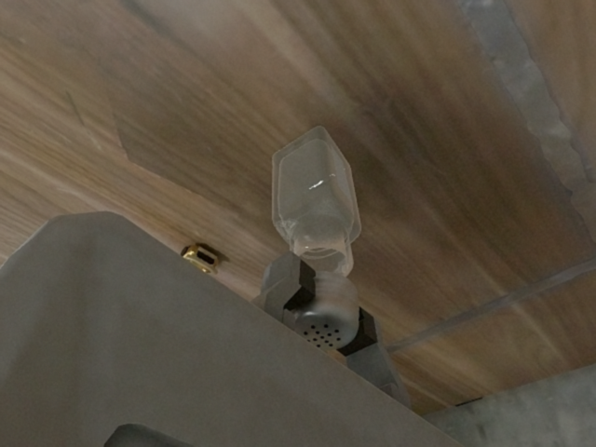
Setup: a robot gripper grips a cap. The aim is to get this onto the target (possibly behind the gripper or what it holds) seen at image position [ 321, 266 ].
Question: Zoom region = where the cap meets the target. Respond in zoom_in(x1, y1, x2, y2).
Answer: zoom_in(240, 220, 380, 360)
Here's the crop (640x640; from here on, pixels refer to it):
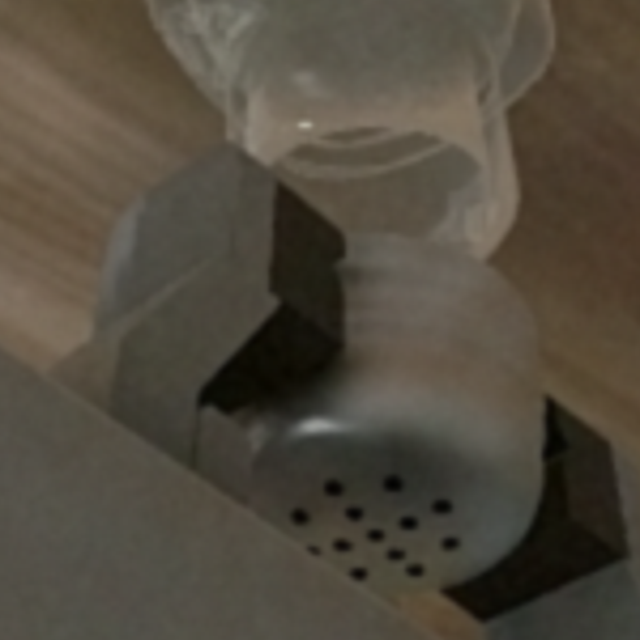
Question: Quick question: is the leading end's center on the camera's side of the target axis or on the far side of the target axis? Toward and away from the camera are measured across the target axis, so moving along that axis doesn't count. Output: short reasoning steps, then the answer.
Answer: Leading end at [377, 347], target at [372, 210]
Gap along the axis ≈ 9.1 mm
Pushed straight on, it lands at [371, 277]
Its miss has a component of 67.2 px away from the camera
Scale that way ≈ 6.12 px/mm
Offset = 67.2 / 6.12 = 11.0 mm
Final answer: Far side
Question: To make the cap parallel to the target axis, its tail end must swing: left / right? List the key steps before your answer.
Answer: Leading end at [377, 347]
20 mm back along its center line: [375, 512]
If it were straight, that would be at [393, 523]
The difference has a component of 16.6 px left
At about 10.8 px/mm, that's 16.6 / 10.8 = 1.5 mm
Its tail end leans asin(1.5 / 20) = 4° that way, so its leading end points right
Final answer: Right
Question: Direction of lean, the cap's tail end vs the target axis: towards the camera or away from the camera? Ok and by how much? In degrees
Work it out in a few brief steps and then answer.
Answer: If it were straight, the cap would be seen about 54° from end-on
It's seen about 49° from end-on
Its tail end leans 54 - 49 = 5° towards the camera, so its leading end points away from the camera
Final answer: Towards, 5°
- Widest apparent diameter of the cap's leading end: 319 px
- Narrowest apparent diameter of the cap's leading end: 213 px
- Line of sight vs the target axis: 49°
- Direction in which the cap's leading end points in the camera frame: [0.07, -0.60, 0.80]
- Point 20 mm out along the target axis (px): [387, 373]
